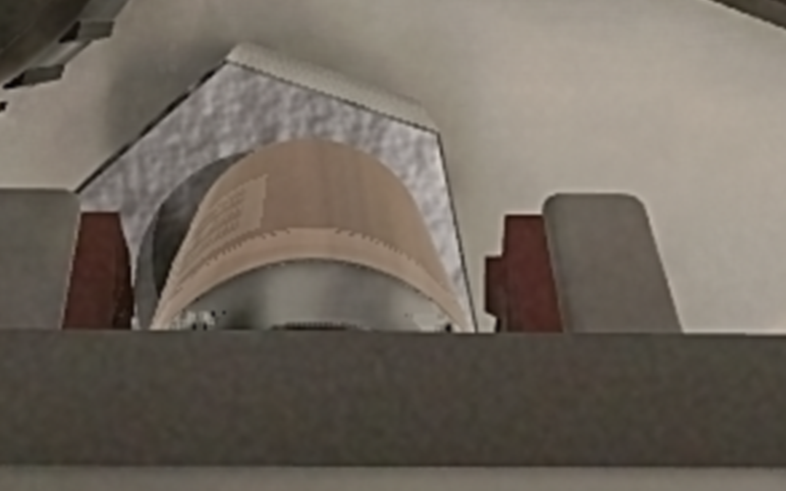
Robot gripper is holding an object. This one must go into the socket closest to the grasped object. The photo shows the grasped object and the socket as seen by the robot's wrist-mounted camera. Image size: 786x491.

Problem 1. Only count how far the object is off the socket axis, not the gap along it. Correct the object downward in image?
Yes
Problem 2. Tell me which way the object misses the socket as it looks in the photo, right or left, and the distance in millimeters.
Right, 3 millimeters
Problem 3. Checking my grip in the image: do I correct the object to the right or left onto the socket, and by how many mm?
Left, 3 mm
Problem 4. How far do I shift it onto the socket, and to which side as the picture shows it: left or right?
3 mm to the left
